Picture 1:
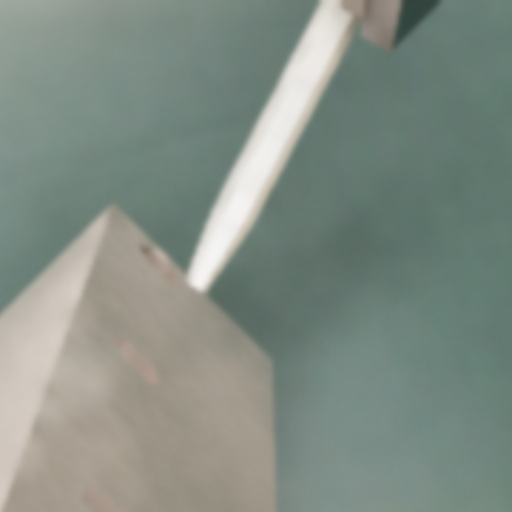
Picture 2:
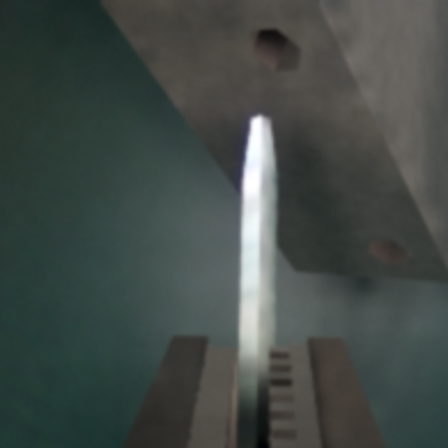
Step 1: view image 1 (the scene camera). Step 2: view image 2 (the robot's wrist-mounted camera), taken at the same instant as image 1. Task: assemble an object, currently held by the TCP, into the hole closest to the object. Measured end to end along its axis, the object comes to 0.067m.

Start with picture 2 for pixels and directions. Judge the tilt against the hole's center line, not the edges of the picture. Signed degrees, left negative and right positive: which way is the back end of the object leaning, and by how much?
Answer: +17.8°
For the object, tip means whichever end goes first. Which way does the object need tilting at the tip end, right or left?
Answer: Right
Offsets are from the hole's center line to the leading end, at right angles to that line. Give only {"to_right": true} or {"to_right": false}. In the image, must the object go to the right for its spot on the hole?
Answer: {"to_right": false}
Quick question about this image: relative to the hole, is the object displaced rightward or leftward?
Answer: It's displaced rightward.
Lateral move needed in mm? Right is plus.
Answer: -2 mm
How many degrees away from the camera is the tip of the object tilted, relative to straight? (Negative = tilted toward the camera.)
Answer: 6.3°
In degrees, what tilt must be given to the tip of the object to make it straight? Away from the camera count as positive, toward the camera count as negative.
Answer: -6.3°
